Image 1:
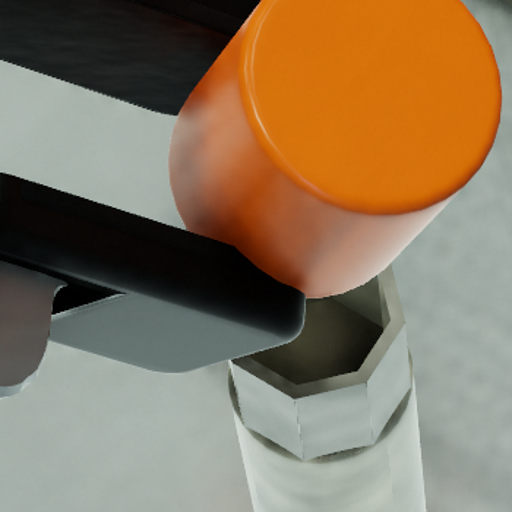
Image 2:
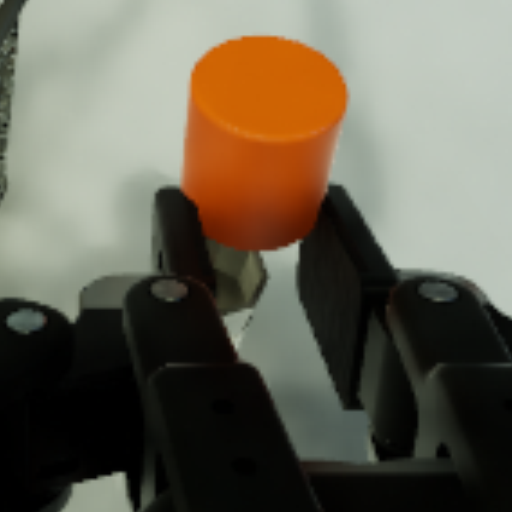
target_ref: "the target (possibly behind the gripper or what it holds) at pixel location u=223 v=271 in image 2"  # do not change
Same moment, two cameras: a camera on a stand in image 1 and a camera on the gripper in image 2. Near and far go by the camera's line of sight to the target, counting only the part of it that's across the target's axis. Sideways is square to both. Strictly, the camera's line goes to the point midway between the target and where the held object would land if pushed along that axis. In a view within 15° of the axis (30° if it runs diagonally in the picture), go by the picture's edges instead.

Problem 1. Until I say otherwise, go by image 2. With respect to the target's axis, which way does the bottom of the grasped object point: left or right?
Right

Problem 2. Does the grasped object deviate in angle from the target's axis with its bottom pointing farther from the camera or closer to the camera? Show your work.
If it were straight, the grasped object would be seen about 25° from end-on
It's seen about 43° from end-on
Its back end leans 43 - 25 = 18° farther from the camera, so its bottom points closer to the camera
So: Closer

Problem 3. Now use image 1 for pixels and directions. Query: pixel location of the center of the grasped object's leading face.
[291, 177]

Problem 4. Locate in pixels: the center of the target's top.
[310, 309]

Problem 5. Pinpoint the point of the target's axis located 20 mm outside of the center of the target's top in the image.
[302, 241]

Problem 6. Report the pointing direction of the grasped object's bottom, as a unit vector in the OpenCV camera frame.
[-0.27, 0.30, 0.91]

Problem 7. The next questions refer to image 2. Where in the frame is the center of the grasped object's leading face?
[250, 199]

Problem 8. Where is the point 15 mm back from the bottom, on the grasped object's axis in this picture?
[260, 136]

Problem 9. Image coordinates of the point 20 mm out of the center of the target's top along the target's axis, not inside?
[235, 236]

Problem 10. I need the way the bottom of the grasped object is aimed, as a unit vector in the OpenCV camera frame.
[-0.02, 0.68, 0.74]

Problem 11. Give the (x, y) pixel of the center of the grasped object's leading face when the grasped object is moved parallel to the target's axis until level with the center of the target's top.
[224, 272]

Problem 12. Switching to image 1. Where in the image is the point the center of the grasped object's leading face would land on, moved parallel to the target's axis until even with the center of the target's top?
[308, 310]

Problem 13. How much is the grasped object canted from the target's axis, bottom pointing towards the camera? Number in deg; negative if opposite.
-3

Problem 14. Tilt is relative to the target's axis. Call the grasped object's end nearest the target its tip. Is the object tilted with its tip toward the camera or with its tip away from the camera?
It's tilted 3° with its tip away from the camera.
